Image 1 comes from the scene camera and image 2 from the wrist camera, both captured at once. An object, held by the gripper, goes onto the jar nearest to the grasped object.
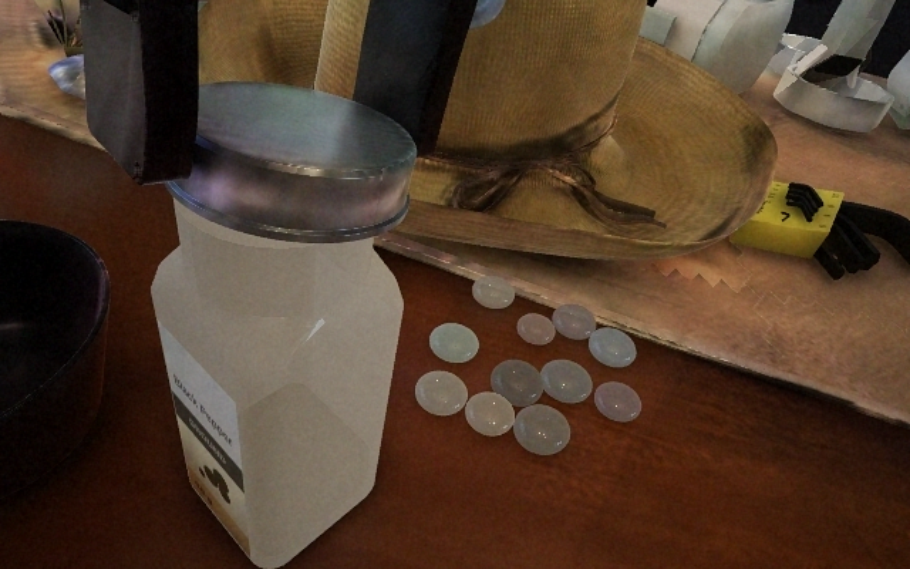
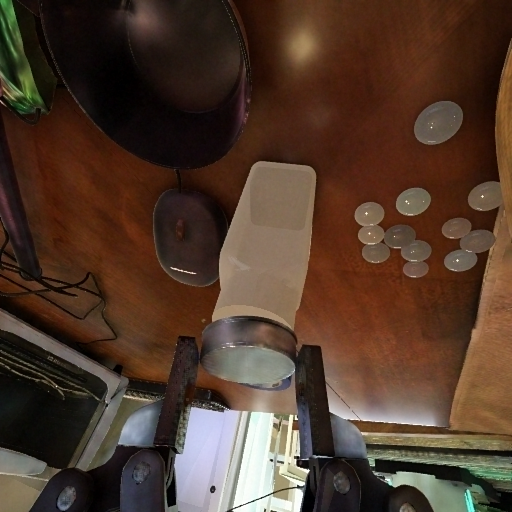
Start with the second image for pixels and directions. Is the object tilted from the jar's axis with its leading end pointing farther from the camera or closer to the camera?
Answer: Farther

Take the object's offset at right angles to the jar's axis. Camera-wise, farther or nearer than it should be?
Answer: Farther

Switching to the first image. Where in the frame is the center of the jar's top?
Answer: [279, 189]

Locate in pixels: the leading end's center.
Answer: [292, 183]

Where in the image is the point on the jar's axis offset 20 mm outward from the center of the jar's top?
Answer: [276, 88]

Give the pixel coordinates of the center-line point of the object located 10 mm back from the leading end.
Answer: [297, 131]

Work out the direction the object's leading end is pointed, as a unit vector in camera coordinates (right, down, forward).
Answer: [-0.24, 0.83, 0.51]

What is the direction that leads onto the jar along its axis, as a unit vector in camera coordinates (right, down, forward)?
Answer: [-0.15, 0.76, 0.63]

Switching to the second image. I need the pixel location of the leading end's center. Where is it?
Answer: [249, 340]

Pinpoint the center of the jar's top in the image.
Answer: [251, 328]

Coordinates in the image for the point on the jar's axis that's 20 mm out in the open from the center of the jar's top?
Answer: [241, 372]

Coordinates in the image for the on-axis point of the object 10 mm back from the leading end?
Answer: [248, 362]

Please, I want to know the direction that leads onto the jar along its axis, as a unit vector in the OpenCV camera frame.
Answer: [0.20, -0.73, 0.65]

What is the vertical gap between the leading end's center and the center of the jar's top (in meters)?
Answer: 0.004

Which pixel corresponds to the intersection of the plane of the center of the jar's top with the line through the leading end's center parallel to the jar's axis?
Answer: [251, 332]

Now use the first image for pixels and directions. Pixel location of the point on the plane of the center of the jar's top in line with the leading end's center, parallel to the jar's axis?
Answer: [293, 200]

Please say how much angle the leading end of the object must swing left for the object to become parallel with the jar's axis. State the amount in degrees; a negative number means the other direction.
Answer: -6.4

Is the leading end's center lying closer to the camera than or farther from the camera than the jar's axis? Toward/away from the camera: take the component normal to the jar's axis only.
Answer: Closer

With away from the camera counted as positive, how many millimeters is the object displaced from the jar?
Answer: -4 mm

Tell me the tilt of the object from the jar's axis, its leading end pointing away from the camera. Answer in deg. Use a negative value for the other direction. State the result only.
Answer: -6.0
